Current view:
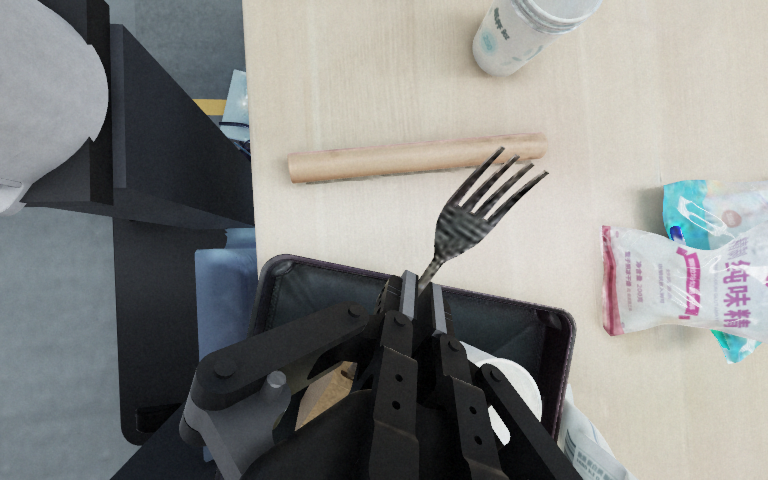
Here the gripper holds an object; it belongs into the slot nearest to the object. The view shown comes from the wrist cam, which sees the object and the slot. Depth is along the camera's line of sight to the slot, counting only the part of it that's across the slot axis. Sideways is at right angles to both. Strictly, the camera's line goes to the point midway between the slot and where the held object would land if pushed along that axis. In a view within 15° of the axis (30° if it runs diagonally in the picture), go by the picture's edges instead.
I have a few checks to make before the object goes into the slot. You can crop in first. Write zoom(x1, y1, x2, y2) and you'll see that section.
zoom(300, 340, 400, 440)
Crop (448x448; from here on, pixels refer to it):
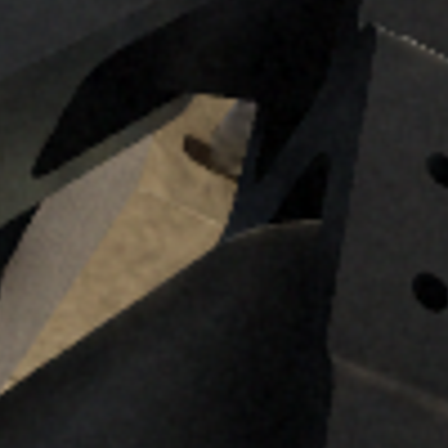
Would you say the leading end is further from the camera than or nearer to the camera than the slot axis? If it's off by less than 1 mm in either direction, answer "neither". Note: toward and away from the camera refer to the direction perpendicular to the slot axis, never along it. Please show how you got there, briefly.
Leading end at [228, 168], slot at [218, 162]
Gap along the axis ≈ 2.0 mm
Pushed straight in, it lands at [221, 177]
Its miss has a component of 9.6 px nearer to the camera
Scale that way ≈ 4.99 px/mm
Offset = 9.6 / 4.99 = 1.9 mm
Answer: Nearer
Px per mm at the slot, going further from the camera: 4.9
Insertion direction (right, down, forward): [-0.48, 0.80, 0.36]
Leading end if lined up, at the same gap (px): [224, 153]
